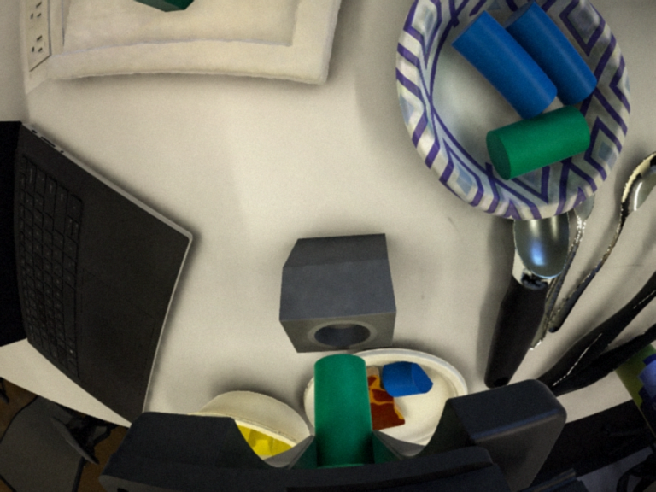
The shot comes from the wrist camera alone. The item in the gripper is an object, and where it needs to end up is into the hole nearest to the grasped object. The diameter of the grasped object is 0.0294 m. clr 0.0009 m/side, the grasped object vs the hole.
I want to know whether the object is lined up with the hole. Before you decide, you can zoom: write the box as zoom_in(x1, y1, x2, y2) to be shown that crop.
zoom_in(200, 240, 450, 490)
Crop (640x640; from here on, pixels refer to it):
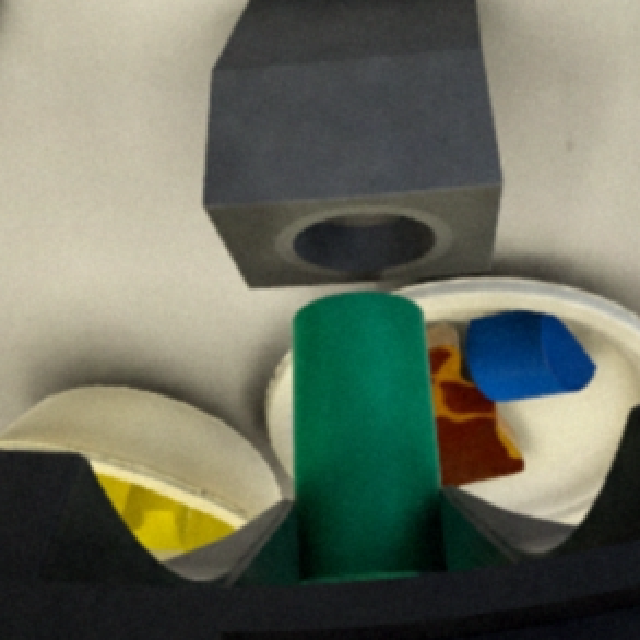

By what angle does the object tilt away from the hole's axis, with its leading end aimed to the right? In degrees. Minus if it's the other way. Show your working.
Leading end at (357, 320)
50 mm back along its center line: (370, 539)
If it were straight, that would be at (366, 543)
The difference has a component of 3.9 px to the right
At about 5.07 px/mm, that's 3.9 / 5.07 = 0.8 mm
Its rear end leans asin(0.8 / 50) = 1° that way, so its leading end points to the left
Answer: -1

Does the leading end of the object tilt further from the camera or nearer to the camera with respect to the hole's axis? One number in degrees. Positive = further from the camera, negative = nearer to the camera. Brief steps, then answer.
If it were straight, the object would be seen about 72° from end-on
It's seen about 64° from end-on
Its rear end leans 72 - 64 = 8° nearer to the camera, so its leading end points further from the camera
Answer: 8

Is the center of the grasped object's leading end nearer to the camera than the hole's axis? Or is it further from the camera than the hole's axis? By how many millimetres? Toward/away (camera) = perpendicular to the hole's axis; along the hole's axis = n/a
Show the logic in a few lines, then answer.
Leading end at (357, 320), hole at (364, 244)
Gap along the axis ≈ 13.9 mm
Pushed straight in, it lands at (355, 263)
Its miss has a component of 18.7 px further from the camera
Scale that way ≈ 1.73 px/mm
Offset = 18.7 / 1.73 = 10.8 mm
Answer: 10.8 mm further
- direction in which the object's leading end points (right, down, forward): [-0.03, -0.69, 0.73]
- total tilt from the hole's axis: 7°
